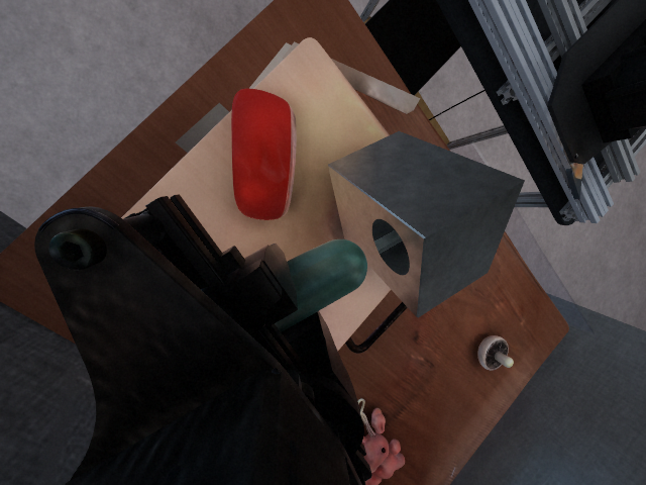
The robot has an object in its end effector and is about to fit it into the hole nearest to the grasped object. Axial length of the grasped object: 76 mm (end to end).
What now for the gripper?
Tilt the object's rear end 13 deg toward the viewer, pivoting on its leading end. Move the object 3.3 mm toward the bottom of the picture and 2.0 mm away from the viewer. Then push it straight in.

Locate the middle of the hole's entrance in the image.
(389, 247)

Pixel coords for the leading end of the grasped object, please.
(364, 253)

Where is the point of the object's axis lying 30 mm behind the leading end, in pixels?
(301, 286)

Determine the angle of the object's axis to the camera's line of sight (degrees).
85 deg

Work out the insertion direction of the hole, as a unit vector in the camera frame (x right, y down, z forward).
[0.87, -0.46, 0.18]

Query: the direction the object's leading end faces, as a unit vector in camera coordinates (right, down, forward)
[0.88, -0.48, -0.03]

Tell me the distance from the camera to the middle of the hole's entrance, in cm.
11.3 cm

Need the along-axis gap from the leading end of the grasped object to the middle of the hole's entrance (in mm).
11.7 mm

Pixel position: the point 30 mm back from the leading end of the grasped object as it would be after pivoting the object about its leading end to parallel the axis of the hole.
(301, 288)

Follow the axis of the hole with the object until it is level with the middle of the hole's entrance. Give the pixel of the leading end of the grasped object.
(386, 240)

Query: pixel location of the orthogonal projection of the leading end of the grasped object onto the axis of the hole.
(366, 260)
